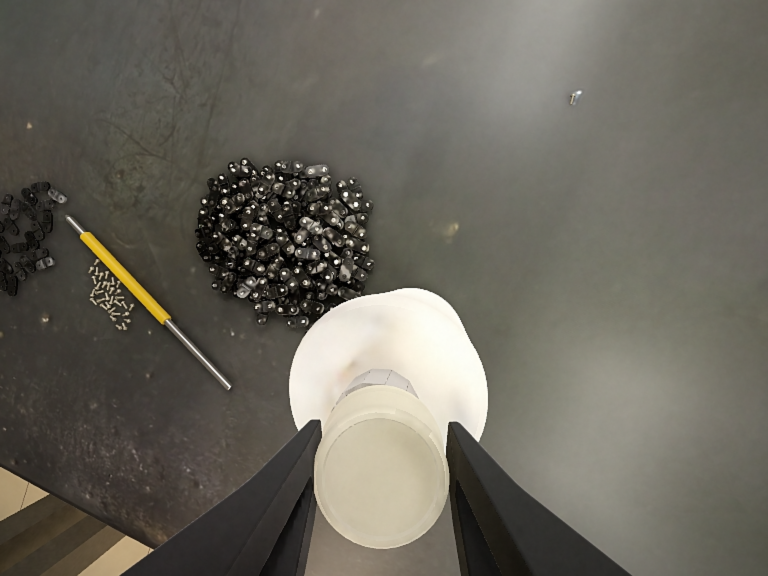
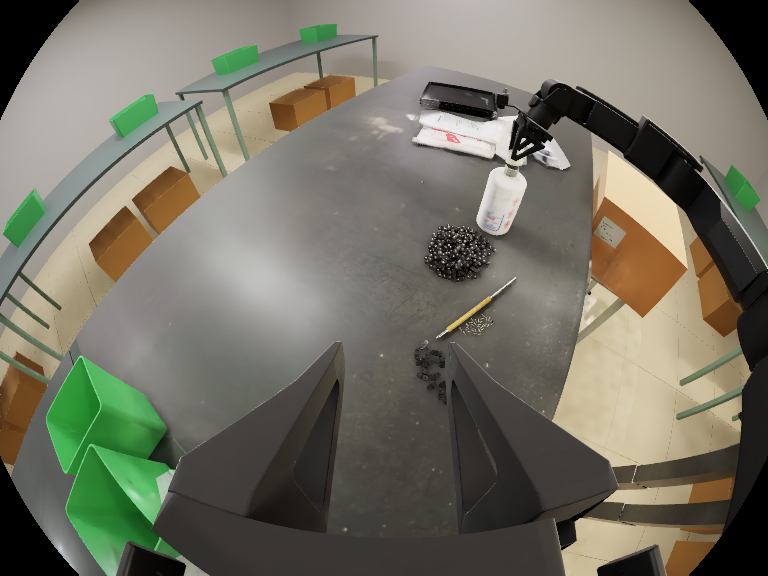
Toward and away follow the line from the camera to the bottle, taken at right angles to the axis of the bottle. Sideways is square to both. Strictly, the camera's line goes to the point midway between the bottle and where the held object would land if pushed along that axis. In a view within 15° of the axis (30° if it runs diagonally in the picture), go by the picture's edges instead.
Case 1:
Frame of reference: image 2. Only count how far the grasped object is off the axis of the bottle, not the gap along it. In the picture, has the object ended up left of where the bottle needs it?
No

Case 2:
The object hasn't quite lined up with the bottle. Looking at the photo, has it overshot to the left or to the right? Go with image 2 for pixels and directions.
It has overshot to the right.

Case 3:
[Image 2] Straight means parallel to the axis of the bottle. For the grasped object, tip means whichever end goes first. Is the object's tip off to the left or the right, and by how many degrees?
The right, 8°

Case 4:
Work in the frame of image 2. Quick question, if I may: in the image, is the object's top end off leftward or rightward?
It is off 8° leftward.

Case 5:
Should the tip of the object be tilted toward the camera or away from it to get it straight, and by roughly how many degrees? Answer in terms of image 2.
Away from the camera, 6°

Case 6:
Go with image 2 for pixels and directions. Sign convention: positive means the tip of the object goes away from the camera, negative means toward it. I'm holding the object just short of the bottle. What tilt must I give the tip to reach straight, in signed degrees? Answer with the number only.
6

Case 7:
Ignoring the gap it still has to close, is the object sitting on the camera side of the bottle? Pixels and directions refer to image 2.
No
